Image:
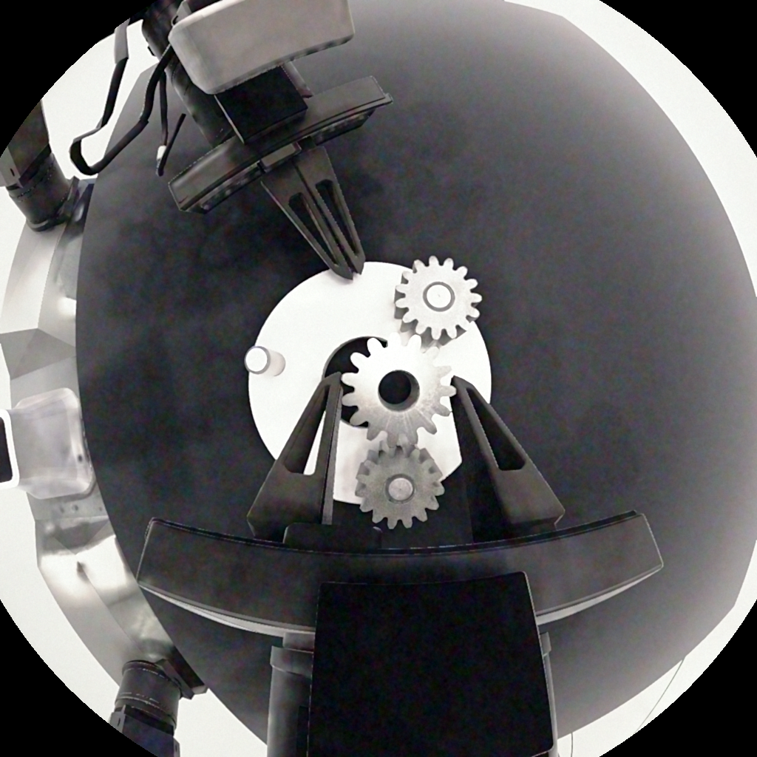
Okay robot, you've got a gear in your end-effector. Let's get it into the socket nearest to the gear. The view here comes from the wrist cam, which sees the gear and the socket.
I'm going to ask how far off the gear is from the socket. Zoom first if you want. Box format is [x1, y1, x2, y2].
[280, 260, 510, 490]
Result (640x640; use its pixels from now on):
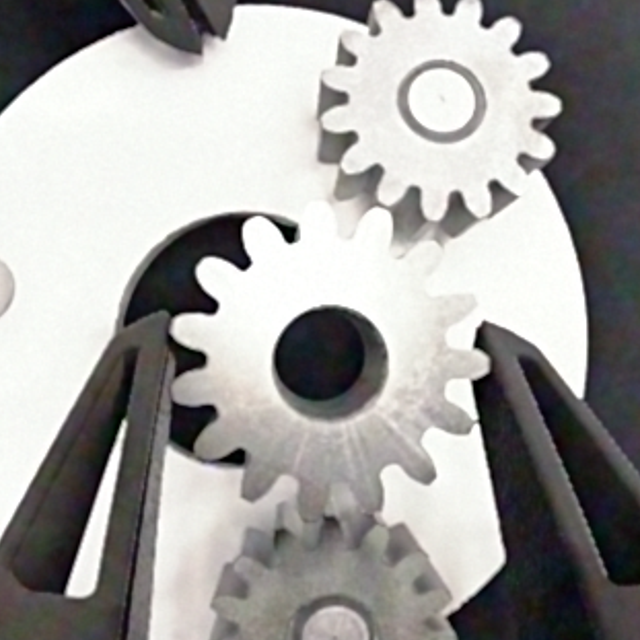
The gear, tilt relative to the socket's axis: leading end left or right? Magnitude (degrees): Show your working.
Leading end at (318, 354)
20 mm back along its center line: (326, 360)
If it were straight, that would be at (322, 353)
The difference has a component of 4.4 px right
At about 7.35 px/mm, that's 4.4 / 7.35 = 0.6 mm
Its back end leans asin(0.6 / 20) = 2° that way, so its leading end points left
So: left, 2°
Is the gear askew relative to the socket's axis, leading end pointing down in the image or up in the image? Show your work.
Leading end at (318, 354)
20 mm back along its center line: (326, 360)
If it were straight, that would be at (322, 353)
The difference has a component of 6.5 px down in the image
At about 7.36 px/mm, that's 6.5 / 7.36 = 0.9 mm
Its back end leans asin(0.9 / 20) = 3° that way, so its leading end points up in the image
So: up
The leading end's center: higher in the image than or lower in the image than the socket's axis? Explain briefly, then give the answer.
Leading end at (318, 354), socket at (241, 339)
Gap along the axis ≈ 26.7 mm
Pushed straight in, it lands at (314, 355)
Its miss has a component of 15.8 px down in the image
Scale that way ≈ 5.22 px/mm
Offset = 15.8 / 5.22 = 3.0 mm
So: lower
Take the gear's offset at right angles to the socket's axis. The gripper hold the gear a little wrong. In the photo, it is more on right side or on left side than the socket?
Right side
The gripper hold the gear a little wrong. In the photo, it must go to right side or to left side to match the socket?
Left side
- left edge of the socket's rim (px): (112, 339)
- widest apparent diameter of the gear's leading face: 261 px
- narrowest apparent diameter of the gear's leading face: 258 px
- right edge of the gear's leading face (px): (448, 354)
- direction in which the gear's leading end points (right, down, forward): [-0.01, -0.01, 1.00]
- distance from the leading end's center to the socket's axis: 14.3 mm
